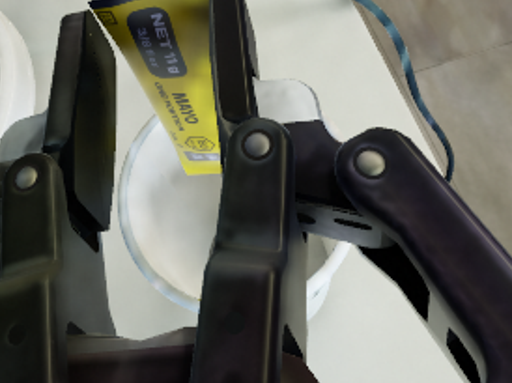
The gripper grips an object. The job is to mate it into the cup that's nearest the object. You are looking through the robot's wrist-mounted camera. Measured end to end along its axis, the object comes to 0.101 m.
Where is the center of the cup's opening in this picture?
[232, 185]

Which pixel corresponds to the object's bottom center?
[229, 172]

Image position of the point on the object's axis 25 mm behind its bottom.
[213, 137]

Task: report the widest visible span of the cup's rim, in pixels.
225

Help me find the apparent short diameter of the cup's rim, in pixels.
217

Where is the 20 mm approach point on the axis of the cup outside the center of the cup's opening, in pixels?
[223, 163]

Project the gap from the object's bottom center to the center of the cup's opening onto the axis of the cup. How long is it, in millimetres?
21.0 mm

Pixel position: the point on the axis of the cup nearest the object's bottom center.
[222, 162]

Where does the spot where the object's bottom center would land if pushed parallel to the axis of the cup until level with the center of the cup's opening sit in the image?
[238, 194]

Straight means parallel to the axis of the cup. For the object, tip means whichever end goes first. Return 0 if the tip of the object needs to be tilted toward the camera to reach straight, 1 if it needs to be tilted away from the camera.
1

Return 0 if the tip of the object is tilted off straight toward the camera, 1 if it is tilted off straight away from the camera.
0

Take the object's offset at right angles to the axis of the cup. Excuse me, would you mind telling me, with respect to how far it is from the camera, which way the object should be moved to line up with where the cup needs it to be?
Farther from the camera

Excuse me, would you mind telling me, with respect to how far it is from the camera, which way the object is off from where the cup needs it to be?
Too near the camera
